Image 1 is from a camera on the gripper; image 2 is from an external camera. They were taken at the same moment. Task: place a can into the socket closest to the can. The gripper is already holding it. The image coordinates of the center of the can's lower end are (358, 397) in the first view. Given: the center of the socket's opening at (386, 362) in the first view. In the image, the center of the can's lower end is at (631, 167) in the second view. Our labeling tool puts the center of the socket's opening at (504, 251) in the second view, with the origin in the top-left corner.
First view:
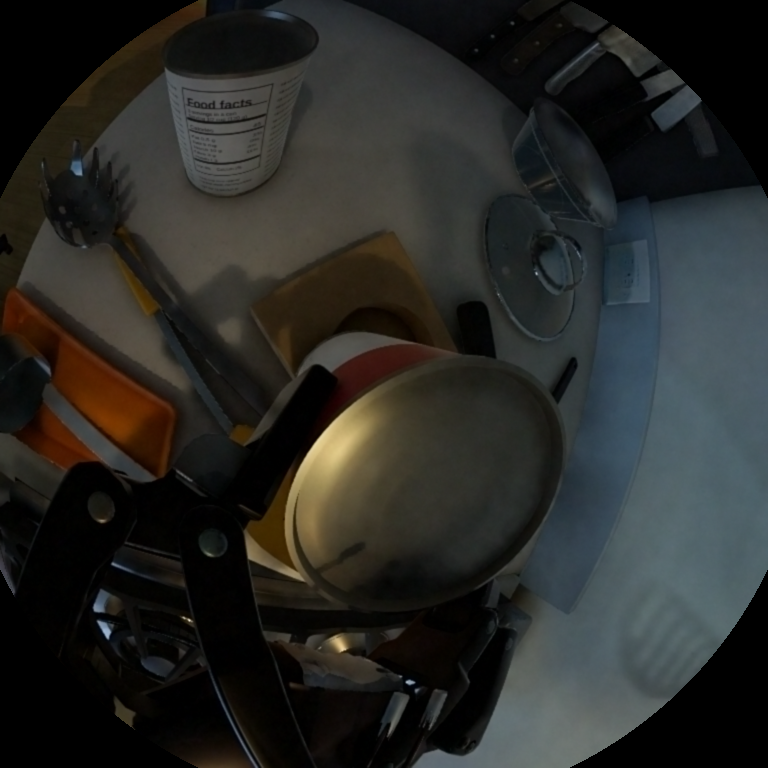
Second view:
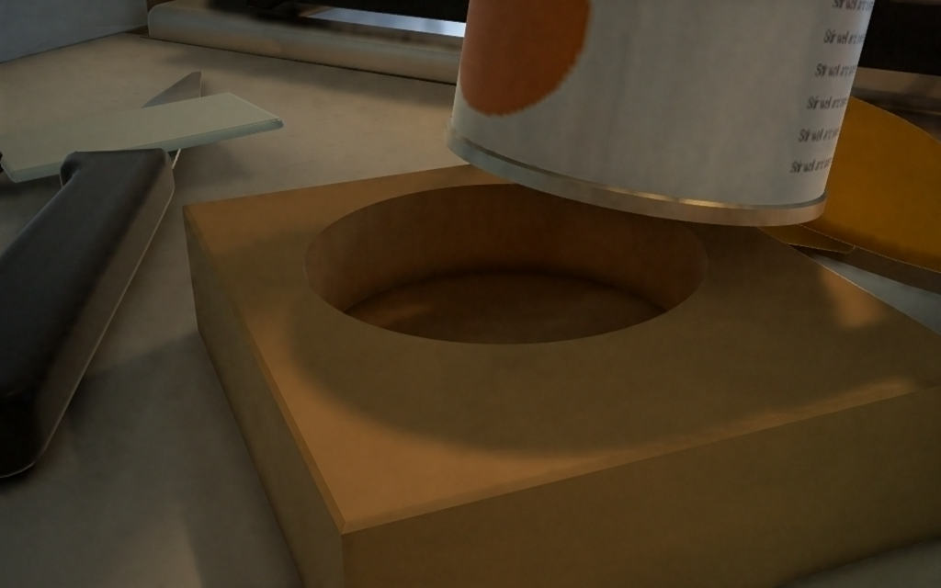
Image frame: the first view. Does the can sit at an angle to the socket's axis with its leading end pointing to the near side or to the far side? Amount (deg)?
far side, 7°
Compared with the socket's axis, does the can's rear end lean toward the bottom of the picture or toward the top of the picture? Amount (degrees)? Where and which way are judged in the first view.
down, 9°
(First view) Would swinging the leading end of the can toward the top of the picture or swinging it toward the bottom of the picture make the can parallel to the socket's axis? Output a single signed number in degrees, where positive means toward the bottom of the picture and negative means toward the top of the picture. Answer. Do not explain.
9
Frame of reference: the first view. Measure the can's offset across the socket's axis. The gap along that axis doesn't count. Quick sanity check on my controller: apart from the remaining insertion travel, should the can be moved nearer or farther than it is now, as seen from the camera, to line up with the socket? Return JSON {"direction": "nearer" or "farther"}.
{"direction": "farther"}
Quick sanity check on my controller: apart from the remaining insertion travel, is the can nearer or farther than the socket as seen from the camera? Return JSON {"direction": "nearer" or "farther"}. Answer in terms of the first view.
{"direction": "nearer"}
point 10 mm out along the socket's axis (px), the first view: (393, 362)
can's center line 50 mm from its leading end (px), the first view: (382, 428)
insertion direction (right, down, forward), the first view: [-0.42, -0.08, 0.90]
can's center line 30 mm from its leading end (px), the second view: (663, 15)
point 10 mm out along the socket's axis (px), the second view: (504, 202)
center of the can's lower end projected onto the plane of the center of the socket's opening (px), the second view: (629, 221)
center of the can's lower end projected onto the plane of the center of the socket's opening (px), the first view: (352, 394)
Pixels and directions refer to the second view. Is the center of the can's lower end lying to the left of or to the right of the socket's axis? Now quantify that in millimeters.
right, 25 mm
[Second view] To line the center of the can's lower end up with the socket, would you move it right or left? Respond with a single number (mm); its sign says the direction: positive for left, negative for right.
25
